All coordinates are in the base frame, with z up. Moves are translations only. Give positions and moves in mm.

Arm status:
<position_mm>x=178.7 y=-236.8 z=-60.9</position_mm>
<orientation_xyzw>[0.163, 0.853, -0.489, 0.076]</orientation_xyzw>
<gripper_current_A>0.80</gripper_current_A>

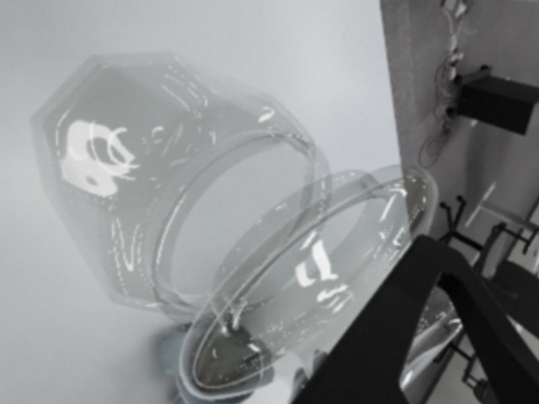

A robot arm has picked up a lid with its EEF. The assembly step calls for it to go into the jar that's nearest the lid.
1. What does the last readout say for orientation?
[0.163, 0.853, -0.489, 0.076]
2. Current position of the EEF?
x=178.7 y=-236.8 z=-60.9
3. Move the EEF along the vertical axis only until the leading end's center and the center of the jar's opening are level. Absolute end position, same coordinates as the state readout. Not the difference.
x=178.7 y=-236.8 z=-97.4
